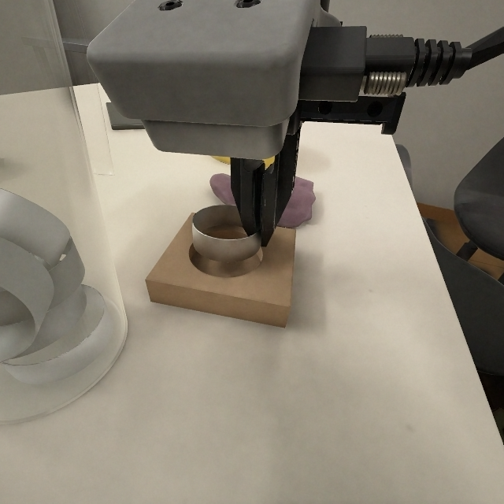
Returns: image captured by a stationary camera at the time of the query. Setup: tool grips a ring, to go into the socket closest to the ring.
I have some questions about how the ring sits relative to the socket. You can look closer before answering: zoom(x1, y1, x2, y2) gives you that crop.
zoom(150, 170, 290, 310)
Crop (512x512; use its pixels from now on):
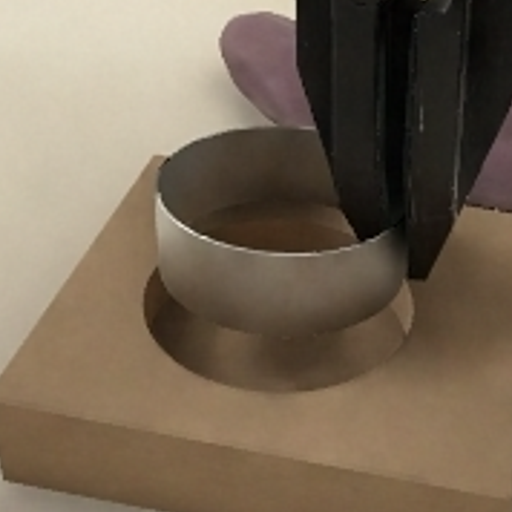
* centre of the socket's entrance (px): [280, 297]
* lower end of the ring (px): [283, 261]
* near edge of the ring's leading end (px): [281, 337]
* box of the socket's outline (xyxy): [142, 220, 412, 392]
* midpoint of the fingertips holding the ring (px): [404, 272]
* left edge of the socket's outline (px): [143, 293]
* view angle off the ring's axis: 56°
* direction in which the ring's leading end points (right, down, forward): [-0.08, 0.80, 0.59]
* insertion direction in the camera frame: [-0.08, 0.77, 0.64]
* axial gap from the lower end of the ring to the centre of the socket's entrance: 1.6 mm
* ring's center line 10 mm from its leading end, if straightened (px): [285, 218]
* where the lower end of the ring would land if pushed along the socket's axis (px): [283, 267]
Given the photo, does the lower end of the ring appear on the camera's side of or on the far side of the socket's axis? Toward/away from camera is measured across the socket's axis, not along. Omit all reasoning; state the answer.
far side
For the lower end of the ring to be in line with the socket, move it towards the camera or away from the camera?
towards
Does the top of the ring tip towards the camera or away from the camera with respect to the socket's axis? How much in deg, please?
3° away
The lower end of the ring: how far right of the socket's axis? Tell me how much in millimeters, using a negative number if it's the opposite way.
0.5
